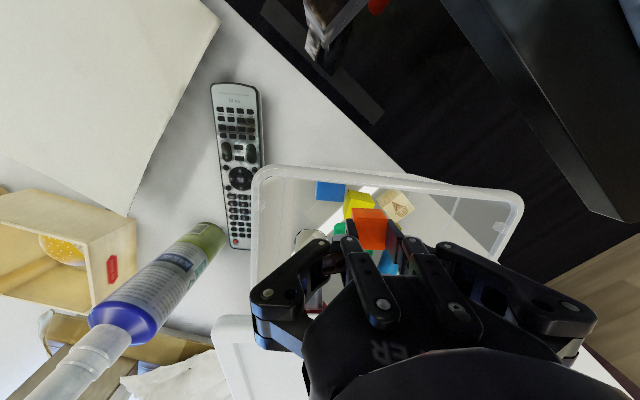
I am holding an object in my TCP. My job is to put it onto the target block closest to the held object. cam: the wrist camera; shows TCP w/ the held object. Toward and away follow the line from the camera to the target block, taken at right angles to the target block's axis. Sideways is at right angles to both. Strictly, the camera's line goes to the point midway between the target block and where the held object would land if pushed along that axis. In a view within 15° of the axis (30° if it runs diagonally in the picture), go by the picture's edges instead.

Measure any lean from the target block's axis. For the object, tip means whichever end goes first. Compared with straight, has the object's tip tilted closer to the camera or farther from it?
Farther from the camera.
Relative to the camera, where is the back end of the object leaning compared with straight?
Toward the camera
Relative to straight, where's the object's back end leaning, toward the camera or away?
It's leaning toward the camera.
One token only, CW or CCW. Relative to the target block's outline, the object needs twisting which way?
CW
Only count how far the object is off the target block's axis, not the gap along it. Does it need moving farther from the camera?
Yes.
